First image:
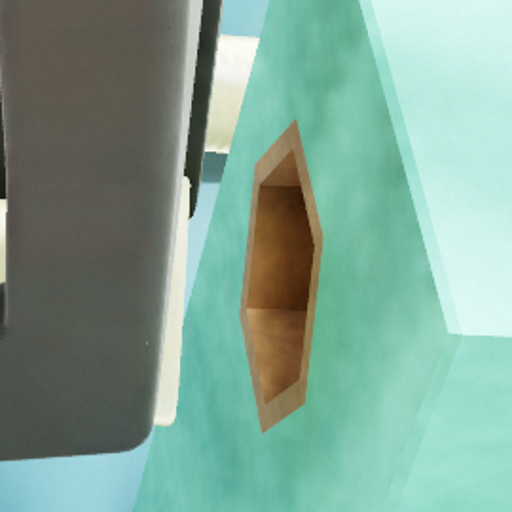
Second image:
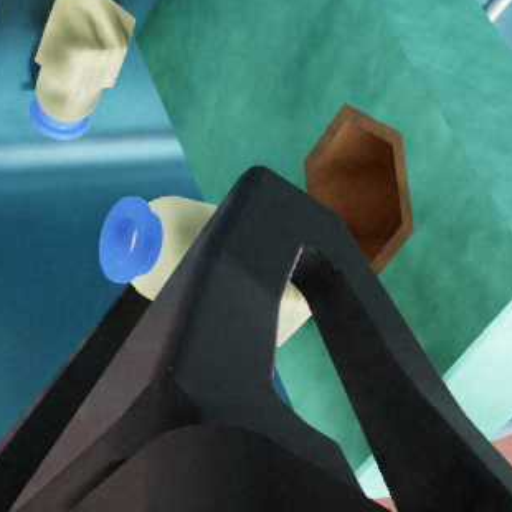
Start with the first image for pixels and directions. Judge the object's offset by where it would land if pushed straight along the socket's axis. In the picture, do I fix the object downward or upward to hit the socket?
Fix it upward in the picture.
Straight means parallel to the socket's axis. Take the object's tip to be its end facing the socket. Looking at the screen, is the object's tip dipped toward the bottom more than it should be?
Yes
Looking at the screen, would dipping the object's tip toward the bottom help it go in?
No
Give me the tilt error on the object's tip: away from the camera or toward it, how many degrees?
Toward the camera, 12°
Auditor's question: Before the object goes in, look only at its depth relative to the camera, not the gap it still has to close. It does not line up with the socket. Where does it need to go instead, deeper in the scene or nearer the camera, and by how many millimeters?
Deeper in the scene, 10.7 mm
